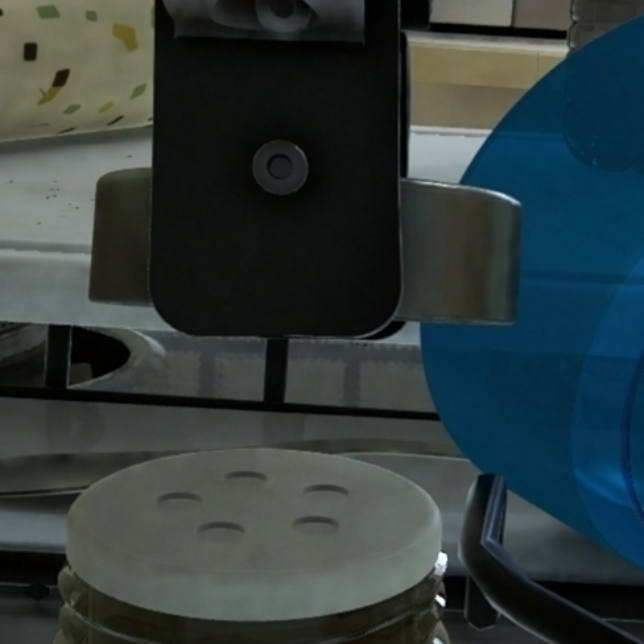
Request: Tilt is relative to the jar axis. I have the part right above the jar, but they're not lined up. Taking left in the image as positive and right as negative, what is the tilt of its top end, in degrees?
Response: -2°
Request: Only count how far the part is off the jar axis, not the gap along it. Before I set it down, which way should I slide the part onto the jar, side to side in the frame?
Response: Left
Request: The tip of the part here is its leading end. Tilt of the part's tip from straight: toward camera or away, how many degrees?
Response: Toward, 15°
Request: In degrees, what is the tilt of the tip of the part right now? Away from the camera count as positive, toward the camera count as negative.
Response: -15°
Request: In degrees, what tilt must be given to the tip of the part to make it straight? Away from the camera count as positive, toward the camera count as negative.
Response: +15°
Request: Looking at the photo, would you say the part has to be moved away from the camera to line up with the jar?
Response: No
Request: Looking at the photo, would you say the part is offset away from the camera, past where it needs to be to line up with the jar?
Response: Yes
